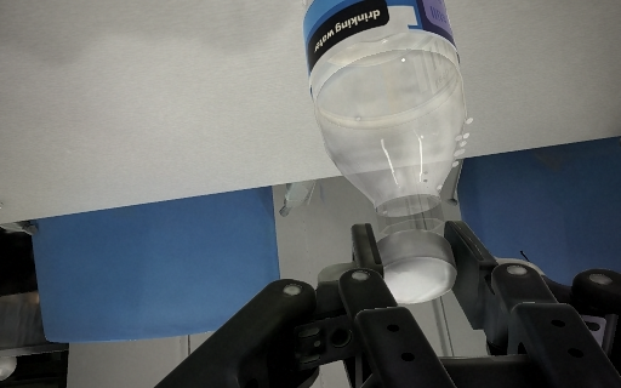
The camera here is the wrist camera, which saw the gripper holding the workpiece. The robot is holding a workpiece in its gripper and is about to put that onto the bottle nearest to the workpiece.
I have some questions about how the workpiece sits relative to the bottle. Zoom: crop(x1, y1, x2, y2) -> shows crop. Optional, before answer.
crop(330, 170, 470, 310)
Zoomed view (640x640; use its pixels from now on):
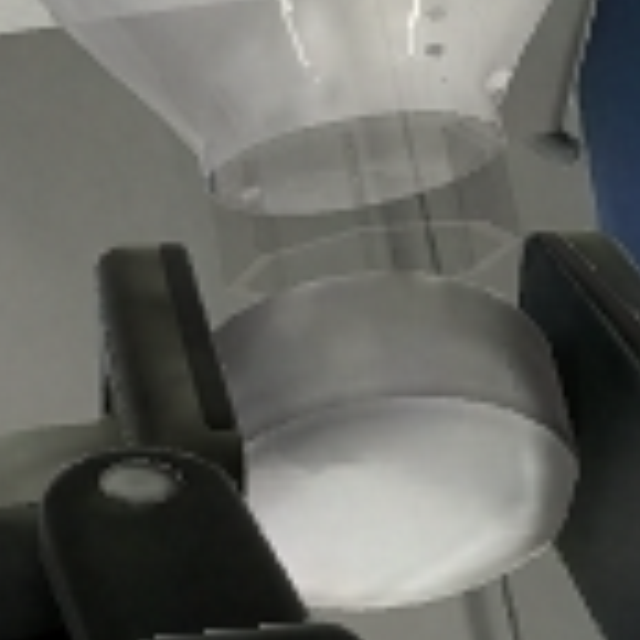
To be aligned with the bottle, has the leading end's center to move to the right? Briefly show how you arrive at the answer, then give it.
Leading end at (359, 383), bottle at (372, 265)
Gap along the axis ≈ 10.5 mm
Pushed straight on, it lands at (335, 256)
Its miss has a component of 34.6 px to the left
Scale that way ≈ 12.49 px/mm
Offset = 34.6 / 12.49 = 2.8 mm
=> yes
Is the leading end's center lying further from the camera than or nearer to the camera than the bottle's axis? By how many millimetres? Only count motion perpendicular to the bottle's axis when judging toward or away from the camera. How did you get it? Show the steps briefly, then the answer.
Leading end at (359, 383), bottle at (372, 265)
Gap along the axis ≈ 10.5 mm
Pushed straight on, it lands at (335, 256)
Its miss has a component of 15.5 px nearer to the camera
Scale that way ≈ 3.16 px/mm
Offset = 15.5 / 3.16 = 4.9 mm
=> nearer, 4.9 mm
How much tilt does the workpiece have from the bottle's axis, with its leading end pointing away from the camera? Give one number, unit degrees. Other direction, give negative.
23
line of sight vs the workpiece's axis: 55°
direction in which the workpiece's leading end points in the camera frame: [-0.01, -0.73, 0.69]
